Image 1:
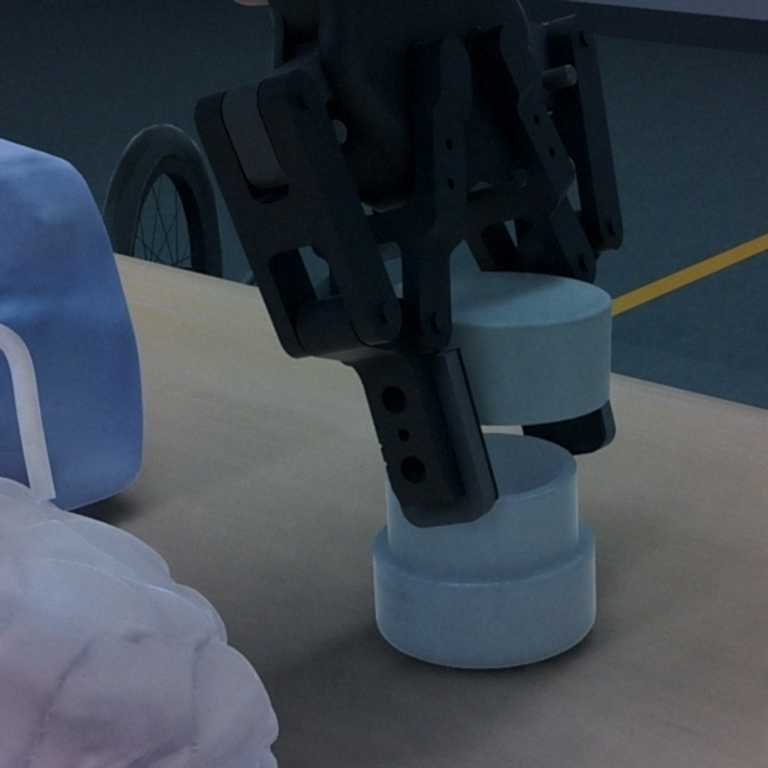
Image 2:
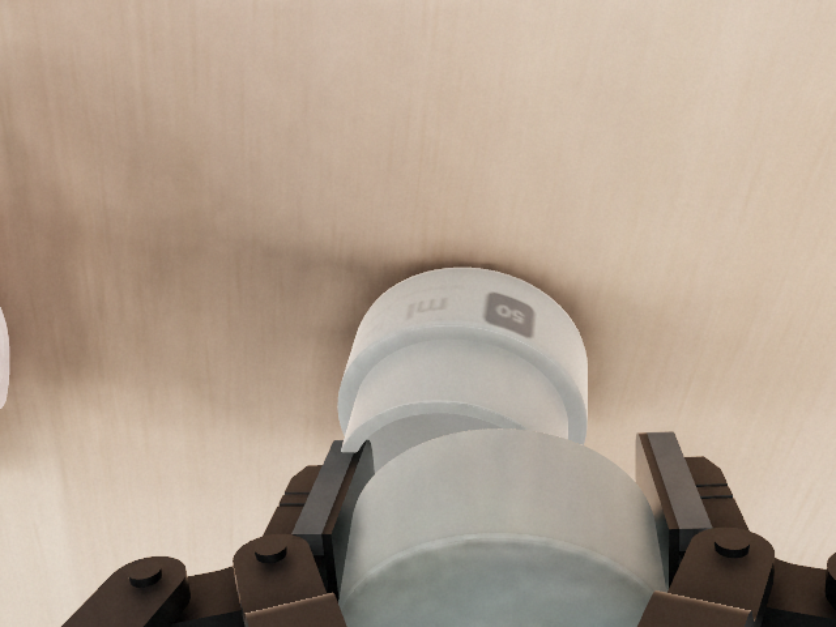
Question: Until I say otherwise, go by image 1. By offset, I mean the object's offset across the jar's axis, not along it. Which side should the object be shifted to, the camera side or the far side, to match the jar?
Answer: The camera side, 10.6 mm.

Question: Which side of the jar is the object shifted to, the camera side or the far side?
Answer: The far side, 10.6 mm.

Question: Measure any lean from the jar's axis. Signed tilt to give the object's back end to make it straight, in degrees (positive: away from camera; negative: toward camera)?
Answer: -4°

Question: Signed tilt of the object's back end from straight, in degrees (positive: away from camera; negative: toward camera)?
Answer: +4°

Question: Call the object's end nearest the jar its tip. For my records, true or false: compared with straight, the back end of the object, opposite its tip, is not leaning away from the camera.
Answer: False

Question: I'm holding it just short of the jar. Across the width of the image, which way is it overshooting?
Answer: To the right.

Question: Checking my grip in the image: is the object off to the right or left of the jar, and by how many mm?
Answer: Right, 3.7 mm

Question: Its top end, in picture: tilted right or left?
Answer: right

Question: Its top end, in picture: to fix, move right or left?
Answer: left
